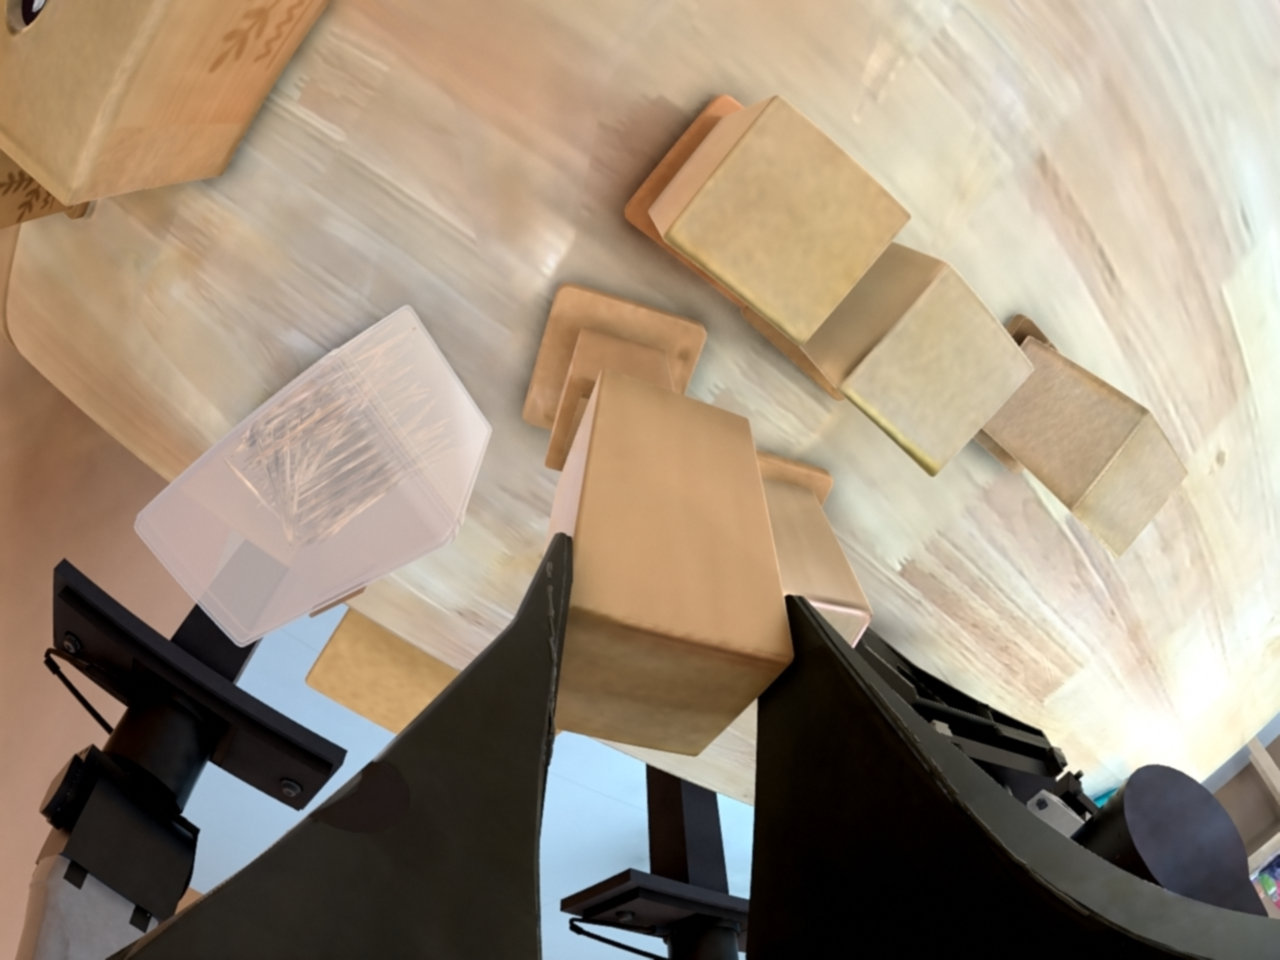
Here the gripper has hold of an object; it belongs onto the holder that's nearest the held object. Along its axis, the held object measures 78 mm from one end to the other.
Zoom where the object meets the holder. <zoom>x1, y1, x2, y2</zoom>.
<zoom>430, 310, 950, 830</zoom>
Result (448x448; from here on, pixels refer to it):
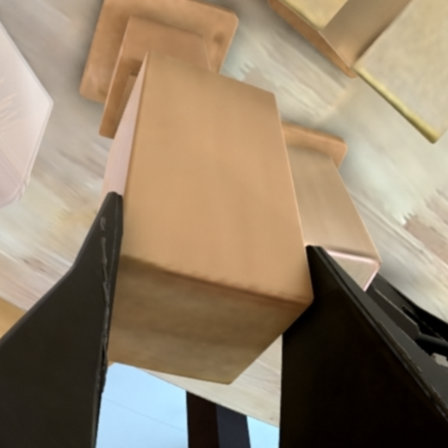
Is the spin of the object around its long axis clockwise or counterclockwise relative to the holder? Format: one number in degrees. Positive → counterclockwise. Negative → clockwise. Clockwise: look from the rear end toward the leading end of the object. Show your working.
Across its leading end, its midline runs from (127, 103) to (248, 143)
Matched to the holder, that would run from (126, 106) to (249, 140)
So it's rolled about 3° clockwise
=> -3
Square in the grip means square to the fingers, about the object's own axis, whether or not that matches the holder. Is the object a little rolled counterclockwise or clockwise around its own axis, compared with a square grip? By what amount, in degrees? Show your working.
Across its leading end, its midline runs from (127, 103) to (248, 143)
Square in the fingers, that would run from (126, 105) to (249, 141)
So it's rolled about 2° clockwise
=> Clockwise, 2°
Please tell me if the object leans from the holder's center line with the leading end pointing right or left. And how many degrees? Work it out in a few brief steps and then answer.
Leading end at (189, 123)
50 mm back along its center line: (186, 239)
If it were straight, that would be at (197, 217)
The difference has a component of 11.0 px left
At about 4.03 px/mm, that's 11.0 / 4.03 = 2.7 mm
Its rear end leans asin(2.7 / 50) = 3° that way, so its leading end points right
=> Right, 3°
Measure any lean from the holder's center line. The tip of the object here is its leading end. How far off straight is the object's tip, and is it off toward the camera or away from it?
9°, toward the camera
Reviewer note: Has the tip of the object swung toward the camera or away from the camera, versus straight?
The tip has swung 9° toward the camera.
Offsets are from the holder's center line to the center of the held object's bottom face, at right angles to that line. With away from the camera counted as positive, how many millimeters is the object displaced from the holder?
2.5 mm
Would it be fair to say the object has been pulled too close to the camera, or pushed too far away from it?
pushed
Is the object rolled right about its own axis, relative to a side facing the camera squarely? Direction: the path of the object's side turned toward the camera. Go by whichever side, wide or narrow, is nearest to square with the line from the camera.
Yes
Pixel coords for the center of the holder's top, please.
(154, 109)
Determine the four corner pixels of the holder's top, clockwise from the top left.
(120, 54), (215, 81), (185, 160), (97, 136)
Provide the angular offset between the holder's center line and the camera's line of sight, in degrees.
25°
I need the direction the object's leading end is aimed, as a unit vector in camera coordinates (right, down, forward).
[0.03, -0.62, 0.79]
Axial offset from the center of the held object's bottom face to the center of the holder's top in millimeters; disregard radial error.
6.3 mm
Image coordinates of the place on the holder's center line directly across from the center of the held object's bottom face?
(154, 117)
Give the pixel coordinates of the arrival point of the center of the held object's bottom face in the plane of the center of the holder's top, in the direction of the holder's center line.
(188, 115)
